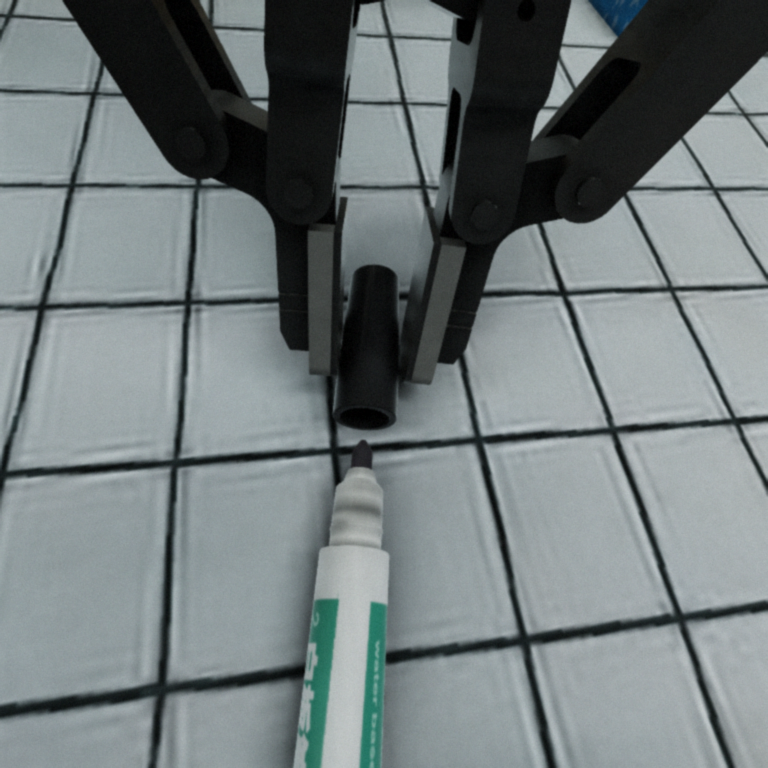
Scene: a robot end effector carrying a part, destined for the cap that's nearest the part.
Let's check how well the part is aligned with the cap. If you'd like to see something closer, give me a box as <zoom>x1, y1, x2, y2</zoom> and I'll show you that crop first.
<zoom>270, 410, 440, 580</zoom>
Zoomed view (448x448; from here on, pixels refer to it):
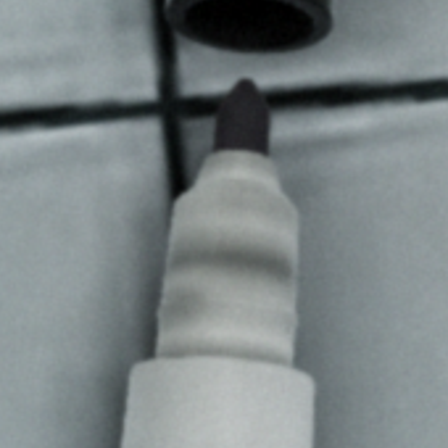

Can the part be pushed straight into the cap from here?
No. Swing the part's tail end 3 deg away from the viewer, pivoting on its leading end. Then guide it straight in.

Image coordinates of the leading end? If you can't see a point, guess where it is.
[246, 79]

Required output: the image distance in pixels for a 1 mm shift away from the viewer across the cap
4.3

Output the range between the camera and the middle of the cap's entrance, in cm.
11.9 cm

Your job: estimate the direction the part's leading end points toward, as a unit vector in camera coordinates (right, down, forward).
[0.05, -0.86, 0.51]

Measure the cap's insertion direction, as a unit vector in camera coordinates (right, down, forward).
[0.05, -0.88, 0.47]

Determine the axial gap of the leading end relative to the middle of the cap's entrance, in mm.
5.5 mm

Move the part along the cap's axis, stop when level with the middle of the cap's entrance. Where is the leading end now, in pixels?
[250, 24]
